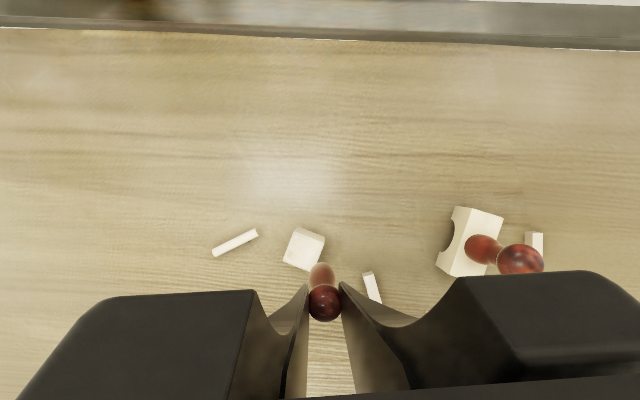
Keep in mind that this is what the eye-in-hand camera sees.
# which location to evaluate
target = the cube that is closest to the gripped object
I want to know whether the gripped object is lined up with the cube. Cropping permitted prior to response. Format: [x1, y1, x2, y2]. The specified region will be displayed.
[260, 190, 410, 340]
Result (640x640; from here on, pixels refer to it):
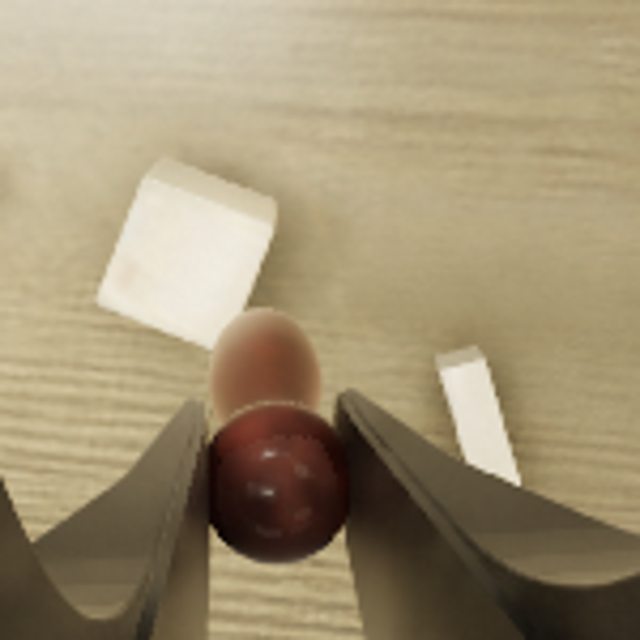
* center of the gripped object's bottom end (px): (262, 356)
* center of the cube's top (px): (184, 267)
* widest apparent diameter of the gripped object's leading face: 100 px
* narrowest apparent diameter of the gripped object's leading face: 98 px
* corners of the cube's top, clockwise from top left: (143, 176), (276, 228), (224, 357), (93, 305)

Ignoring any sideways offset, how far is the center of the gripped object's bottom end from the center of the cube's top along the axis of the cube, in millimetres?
Can't tell exactly at this size: about 15 to 38 mm. A closer look would settle it.
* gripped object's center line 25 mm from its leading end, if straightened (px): (259, 411)
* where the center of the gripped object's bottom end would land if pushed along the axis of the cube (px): (265, 309)

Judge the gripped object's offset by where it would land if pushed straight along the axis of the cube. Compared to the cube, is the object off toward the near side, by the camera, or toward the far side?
Toward the far side, 5.3 mm.

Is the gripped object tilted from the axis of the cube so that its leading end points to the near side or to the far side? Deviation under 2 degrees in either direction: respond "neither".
far side

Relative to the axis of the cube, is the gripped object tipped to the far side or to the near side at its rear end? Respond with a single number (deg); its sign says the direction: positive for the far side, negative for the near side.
-6

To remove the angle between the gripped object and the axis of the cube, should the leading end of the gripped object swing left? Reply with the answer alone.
no

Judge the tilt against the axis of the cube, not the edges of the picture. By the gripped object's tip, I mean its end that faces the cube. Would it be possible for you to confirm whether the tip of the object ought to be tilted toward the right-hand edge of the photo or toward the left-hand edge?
It ought to be tilted toward the right-hand edge.
